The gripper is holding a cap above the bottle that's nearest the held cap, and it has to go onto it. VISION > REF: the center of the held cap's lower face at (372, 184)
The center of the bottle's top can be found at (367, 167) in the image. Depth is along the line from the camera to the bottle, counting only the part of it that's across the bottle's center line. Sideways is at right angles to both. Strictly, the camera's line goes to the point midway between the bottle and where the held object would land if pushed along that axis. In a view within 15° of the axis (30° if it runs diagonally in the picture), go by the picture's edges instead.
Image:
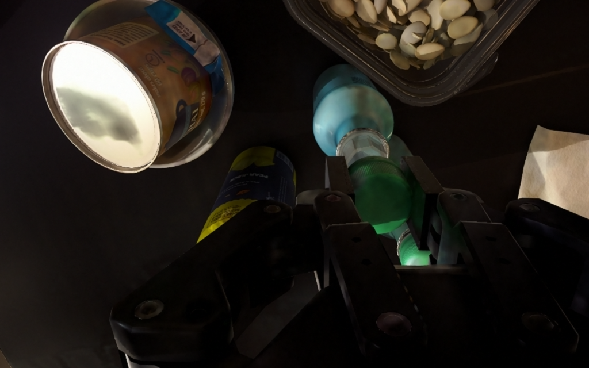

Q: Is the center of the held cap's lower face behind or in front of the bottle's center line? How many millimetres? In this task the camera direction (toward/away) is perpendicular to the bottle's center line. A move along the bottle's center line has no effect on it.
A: 2.2 mm in front
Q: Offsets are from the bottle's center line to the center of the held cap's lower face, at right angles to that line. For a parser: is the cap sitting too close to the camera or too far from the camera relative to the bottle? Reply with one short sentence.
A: It is too close to the camera.
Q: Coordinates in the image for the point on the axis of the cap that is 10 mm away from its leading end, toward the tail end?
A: (376, 195)
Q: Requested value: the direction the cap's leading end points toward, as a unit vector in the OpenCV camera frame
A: [0.01, -0.41, 0.91]
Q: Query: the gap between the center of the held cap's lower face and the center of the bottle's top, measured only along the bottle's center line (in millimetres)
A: 23.3
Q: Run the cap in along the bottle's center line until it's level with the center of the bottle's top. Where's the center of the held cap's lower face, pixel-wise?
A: (364, 163)
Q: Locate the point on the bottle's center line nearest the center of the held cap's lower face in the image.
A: (374, 188)
